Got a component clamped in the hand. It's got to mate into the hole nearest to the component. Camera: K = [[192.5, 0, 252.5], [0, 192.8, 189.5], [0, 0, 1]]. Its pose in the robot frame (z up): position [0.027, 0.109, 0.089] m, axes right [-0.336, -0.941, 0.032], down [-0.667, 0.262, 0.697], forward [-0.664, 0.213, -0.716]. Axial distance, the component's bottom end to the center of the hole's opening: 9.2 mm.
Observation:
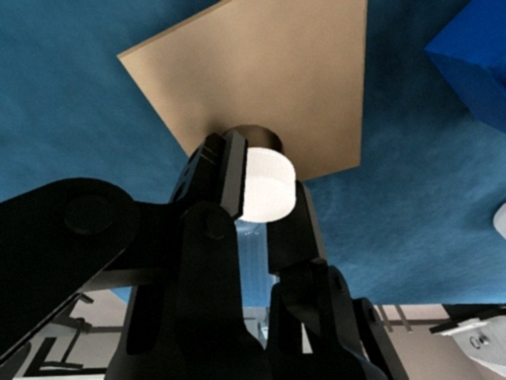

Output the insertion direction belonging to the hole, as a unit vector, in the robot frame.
[0.00, 0.00, -1.00]

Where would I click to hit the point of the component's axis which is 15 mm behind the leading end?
[255, 204]

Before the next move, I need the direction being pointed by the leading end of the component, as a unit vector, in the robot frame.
[0.08, -0.15, -0.99]

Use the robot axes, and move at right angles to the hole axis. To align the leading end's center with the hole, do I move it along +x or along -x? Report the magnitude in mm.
+x, 4.1 mm

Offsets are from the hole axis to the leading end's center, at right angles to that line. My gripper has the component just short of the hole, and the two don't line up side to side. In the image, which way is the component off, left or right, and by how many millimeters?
Right, 3.7 mm

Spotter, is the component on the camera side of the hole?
No

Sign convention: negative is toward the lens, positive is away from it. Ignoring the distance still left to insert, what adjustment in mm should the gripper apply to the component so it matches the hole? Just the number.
-3.1

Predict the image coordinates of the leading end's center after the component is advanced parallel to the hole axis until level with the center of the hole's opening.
[257, 163]

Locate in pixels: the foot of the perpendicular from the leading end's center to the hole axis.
[249, 171]

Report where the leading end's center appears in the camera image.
[258, 176]

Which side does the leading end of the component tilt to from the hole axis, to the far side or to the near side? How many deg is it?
Near side, 7°

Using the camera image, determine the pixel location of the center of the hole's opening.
[248, 158]

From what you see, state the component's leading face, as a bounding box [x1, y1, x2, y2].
[221, 147, 294, 197]

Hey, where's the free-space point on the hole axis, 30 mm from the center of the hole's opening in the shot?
[250, 208]

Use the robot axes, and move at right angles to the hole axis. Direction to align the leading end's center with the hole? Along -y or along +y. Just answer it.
+y

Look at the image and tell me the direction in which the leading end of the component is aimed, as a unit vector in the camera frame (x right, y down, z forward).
[0.08, -0.78, 0.62]

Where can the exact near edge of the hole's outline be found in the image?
[246, 124]

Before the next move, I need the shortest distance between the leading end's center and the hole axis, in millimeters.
4.8 mm
